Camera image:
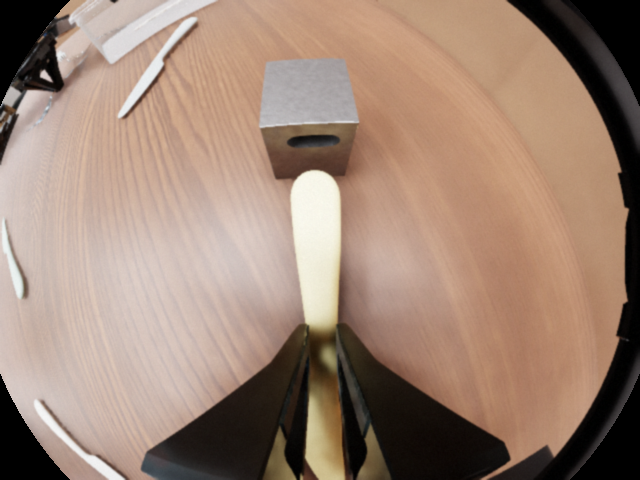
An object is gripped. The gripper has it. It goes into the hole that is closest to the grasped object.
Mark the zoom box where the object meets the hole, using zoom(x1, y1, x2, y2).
zoom(130, 80, 420, 370)
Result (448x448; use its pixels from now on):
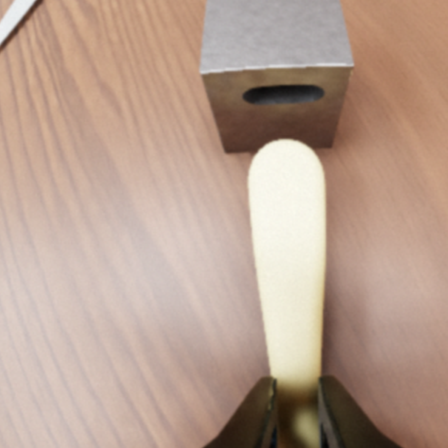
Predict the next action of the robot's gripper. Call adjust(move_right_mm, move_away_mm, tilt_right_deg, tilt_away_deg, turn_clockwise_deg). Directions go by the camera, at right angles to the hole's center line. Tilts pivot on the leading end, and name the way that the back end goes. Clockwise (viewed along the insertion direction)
adjust(0.8, -12.9, 1, -3, 0)
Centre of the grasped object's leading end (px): (284, 141)
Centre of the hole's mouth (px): (283, 94)
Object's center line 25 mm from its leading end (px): (288, 220)
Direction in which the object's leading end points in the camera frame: [-0.06, -0.98, 0.16]
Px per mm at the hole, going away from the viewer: 2.0
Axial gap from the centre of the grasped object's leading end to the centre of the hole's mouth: 8 mm
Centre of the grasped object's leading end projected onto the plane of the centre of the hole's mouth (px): (282, 118)
